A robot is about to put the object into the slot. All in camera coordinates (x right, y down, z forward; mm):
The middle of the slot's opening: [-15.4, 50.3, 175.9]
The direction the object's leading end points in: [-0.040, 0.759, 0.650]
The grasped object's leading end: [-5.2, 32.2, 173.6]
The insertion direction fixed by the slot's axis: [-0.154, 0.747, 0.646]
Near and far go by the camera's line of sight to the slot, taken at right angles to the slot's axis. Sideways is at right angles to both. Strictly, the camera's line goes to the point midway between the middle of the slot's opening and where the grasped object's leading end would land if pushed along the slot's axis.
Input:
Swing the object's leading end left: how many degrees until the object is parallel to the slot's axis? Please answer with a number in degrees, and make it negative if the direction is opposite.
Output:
7
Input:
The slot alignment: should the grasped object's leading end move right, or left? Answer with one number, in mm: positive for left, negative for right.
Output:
6.5
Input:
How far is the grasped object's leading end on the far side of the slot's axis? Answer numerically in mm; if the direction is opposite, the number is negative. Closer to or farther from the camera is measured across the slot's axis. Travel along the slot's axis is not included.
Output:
10.9
